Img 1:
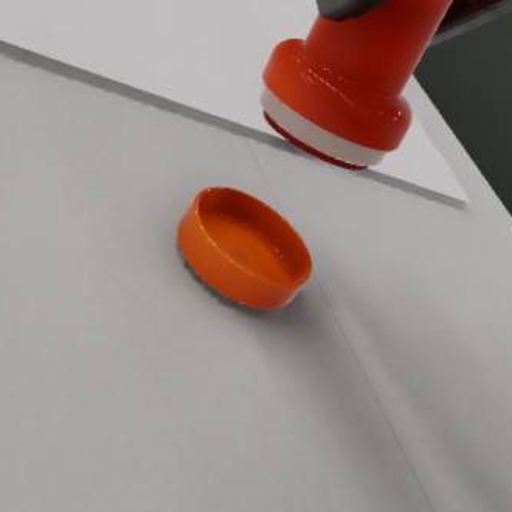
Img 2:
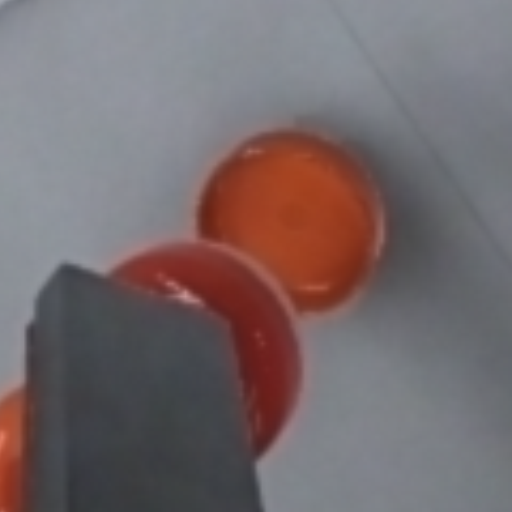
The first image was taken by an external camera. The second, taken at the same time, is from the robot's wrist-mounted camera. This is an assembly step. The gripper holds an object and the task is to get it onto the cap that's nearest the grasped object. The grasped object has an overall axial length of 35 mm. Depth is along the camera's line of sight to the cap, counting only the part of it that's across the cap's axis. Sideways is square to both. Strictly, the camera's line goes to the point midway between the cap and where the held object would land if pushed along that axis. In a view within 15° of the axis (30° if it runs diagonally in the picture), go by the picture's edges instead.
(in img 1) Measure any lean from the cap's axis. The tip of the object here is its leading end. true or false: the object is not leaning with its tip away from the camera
true
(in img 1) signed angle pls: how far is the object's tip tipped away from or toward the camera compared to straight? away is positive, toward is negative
-5°
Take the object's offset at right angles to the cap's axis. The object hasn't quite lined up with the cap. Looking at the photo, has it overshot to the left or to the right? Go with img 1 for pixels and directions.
It has overshot to the left.
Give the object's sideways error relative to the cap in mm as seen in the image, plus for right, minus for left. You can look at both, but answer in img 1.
-1.7 mm
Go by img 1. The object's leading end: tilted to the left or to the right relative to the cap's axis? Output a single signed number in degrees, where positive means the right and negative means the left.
+9
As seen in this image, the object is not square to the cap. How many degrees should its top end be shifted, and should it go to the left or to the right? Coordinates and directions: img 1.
9 degrees, to the right
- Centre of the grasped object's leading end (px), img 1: (316, 137)
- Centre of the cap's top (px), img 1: (255, 234)
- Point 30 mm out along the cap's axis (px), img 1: (351, 109)
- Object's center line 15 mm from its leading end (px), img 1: (358, 58)
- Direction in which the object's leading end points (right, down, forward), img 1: [-0.47, 0.78, 0.41]
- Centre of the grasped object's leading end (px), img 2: (217, 330)
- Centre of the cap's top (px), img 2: (282, 235)
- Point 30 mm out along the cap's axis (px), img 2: (213, 362)
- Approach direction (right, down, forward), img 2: [0.24, -0.27, 0.93]
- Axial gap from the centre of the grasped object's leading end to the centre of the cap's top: 22.6 mm
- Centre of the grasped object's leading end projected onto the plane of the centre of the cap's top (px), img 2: (269, 240)
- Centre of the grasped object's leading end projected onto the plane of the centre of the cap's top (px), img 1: (246, 231)
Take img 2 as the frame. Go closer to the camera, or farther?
Closer.
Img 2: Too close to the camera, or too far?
Too far.
